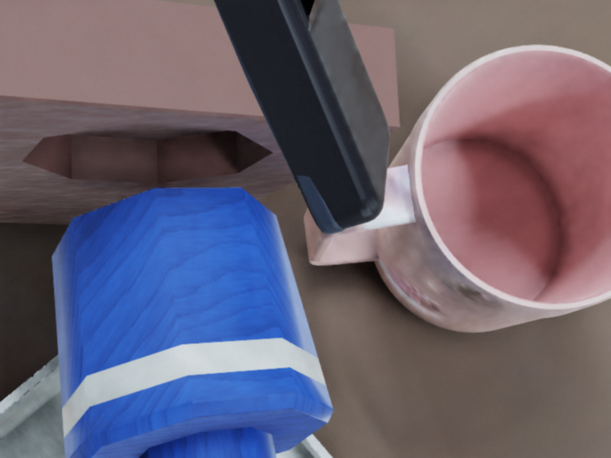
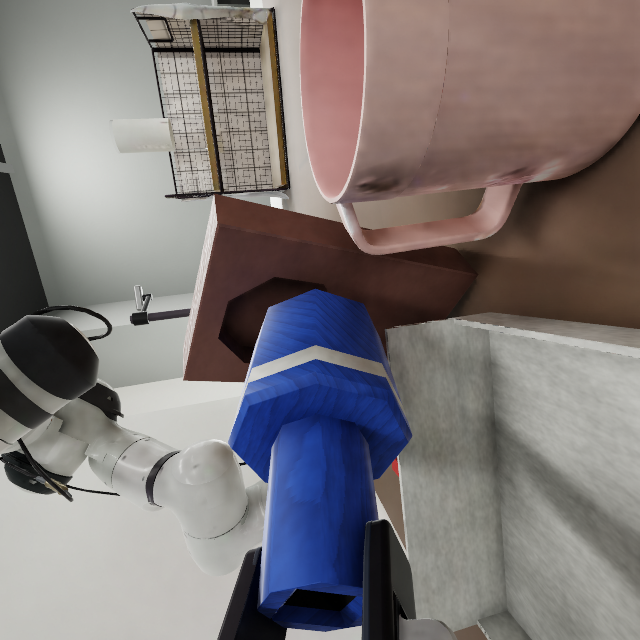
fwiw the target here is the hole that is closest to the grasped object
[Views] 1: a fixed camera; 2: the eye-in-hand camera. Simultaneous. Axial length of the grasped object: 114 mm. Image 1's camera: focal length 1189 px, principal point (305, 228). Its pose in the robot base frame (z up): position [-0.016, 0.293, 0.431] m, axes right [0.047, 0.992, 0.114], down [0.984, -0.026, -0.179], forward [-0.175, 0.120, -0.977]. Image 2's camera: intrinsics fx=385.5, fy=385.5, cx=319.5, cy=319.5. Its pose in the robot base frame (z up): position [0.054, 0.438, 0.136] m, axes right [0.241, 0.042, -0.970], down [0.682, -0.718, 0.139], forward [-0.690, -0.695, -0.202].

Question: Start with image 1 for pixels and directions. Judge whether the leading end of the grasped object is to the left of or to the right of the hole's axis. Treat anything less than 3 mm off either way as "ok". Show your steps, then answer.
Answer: Leading end at (164, 234), hole at (148, 156)
Gap along the axis ≈ 18.9 mm
Pushed straight in, it lands at (163, 169)
Its miss has a component of 14.6 px to the right
Scale that way ≈ 3.62 px/mm
Offset = 14.6 / 3.62 = 4.0 mm
So: Right

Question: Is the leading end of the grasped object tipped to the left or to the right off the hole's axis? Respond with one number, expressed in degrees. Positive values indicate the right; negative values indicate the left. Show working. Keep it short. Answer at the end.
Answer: Leading end at (164, 234)
50 mm back along its center line: (195, 404)
If it were straight, that would be at (169, 413)
The difference has a component of 25.2 px to the right
At about 3.72 px/mm, that's 25.2 / 3.72 = 6.8 mm
Its tail end leans asin(6.8 / 50) = 8° that way, so its leading end points to the left
So: -8

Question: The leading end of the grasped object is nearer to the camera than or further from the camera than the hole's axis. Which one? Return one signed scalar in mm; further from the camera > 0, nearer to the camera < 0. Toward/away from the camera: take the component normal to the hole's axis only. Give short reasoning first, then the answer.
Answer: Image 1: leading end at (164, 234), hole at (148, 156)
Image 2: leading end at (318, 341), hole at (281, 326)
Let g be the gap along the axis, d the offset away from image 1's camera, and s the offset to the right in image 1
s ≈ 4.0 mm
In image 1 it looks 22.0 mm out along the axis: 0.97 g + 0.24 d = 22.0
In image 2 it looks 16.1 mm across the axis (right is positive): 0.99 d + 0.15 s = 16.1
Solving: g = 18.8 mm, d = 15.7 mm
So: 15.7

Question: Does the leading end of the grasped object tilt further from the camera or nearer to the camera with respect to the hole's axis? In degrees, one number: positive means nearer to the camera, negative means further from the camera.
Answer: -13
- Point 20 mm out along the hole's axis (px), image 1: (149, 229)
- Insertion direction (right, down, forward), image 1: [-0.05, -0.98, 0.17]
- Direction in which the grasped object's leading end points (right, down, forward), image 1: [-0.21, -0.90, 0.38]
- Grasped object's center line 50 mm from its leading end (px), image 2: (319, 420)
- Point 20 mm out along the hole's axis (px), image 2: (288, 353)
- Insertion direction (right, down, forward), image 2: [-0.24, -0.68, 0.69]
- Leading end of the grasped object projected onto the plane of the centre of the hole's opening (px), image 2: (309, 316)
